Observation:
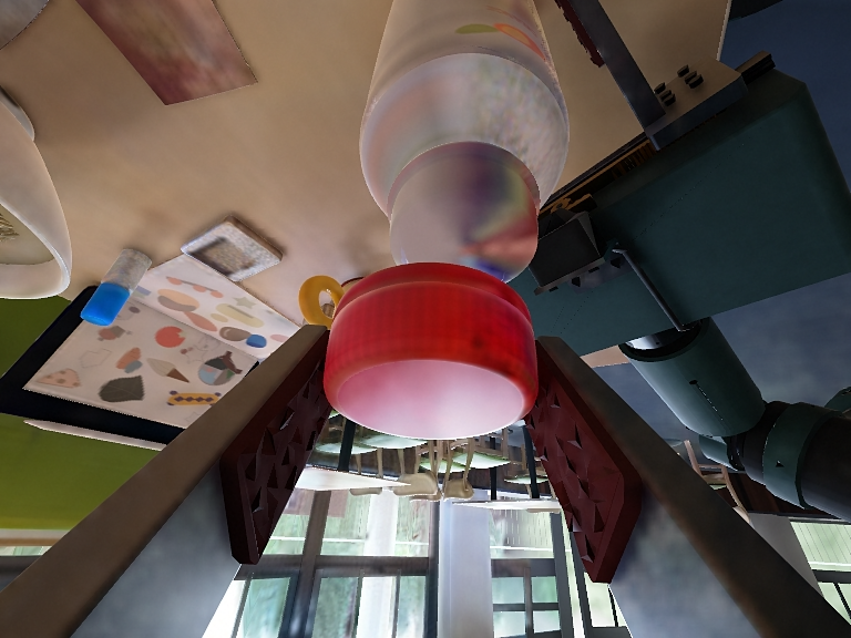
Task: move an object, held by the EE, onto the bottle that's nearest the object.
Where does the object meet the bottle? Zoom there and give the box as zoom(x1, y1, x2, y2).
zoom(220, 90, 560, 430)
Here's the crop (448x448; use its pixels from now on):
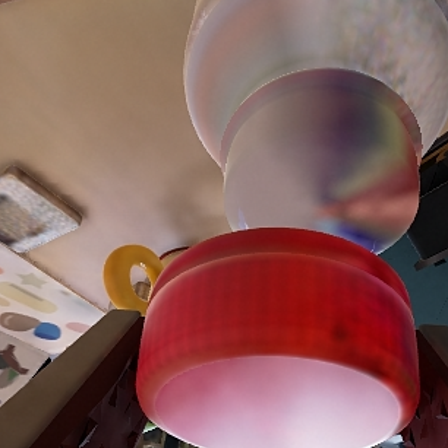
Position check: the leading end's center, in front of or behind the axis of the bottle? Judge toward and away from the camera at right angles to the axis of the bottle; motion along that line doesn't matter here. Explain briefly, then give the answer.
Leading end at x=279, y=319, bottle at x=319, y=212
Gap along the axis ≈ 22.2 mm
Pushed straight on, it lands at x=283, y=218
Its miss has a component of 5.9 px away from the viewer
Scale that way ≈ 3.7 px/mm
Offset = 5.9 / 3.7 = 1.6 mm
Answer: behind
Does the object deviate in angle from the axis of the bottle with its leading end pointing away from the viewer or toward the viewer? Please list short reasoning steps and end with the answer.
If it were straight, the object would be seen about 60° from end-on
It's seen about 54° from end-on
Its rear end leans 60 - 54 = 6° toward the viewer, so its leading end points away from the viewer
Answer: away
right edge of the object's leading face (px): x=407, y=320
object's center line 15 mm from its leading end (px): x=276, y=404
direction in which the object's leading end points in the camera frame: [0.04, -0.79, 0.62]
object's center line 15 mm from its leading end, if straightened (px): x=275, y=408
